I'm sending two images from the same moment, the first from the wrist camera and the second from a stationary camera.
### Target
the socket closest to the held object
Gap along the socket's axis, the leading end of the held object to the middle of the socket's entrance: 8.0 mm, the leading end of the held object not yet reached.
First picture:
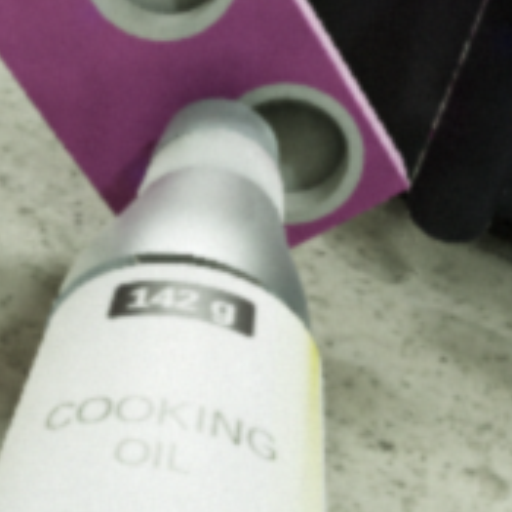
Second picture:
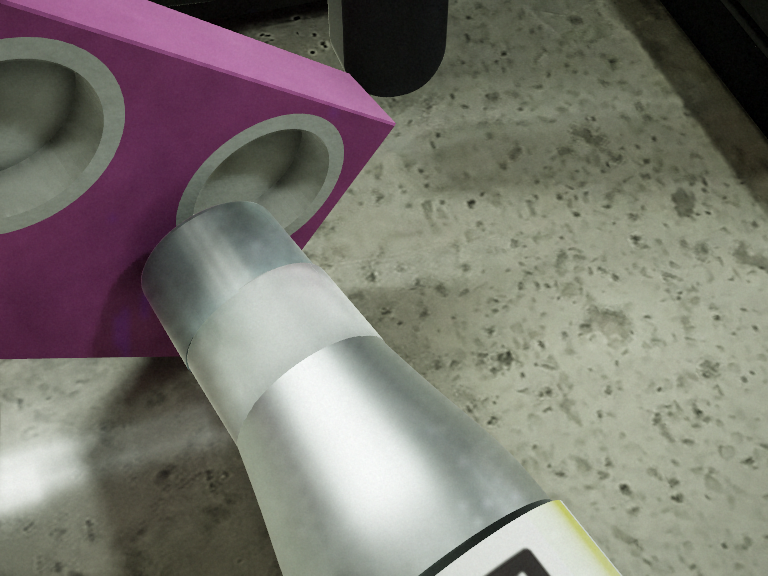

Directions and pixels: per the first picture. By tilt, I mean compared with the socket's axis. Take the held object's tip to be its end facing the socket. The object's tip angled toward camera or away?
toward
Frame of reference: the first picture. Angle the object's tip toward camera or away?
away
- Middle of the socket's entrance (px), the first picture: (287, 156)
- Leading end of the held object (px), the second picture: (206, 251)
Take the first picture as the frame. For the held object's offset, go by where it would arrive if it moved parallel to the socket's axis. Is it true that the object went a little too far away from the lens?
No
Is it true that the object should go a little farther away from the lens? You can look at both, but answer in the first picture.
Yes
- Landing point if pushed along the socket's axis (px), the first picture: (222, 139)
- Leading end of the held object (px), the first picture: (219, 150)
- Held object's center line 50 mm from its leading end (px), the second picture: (330, 423)
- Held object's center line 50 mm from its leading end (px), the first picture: (200, 252)
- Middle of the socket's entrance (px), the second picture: (263, 191)
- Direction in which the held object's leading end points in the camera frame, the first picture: [0.01, -0.42, 0.91]
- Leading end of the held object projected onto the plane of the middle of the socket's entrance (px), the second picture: (189, 227)
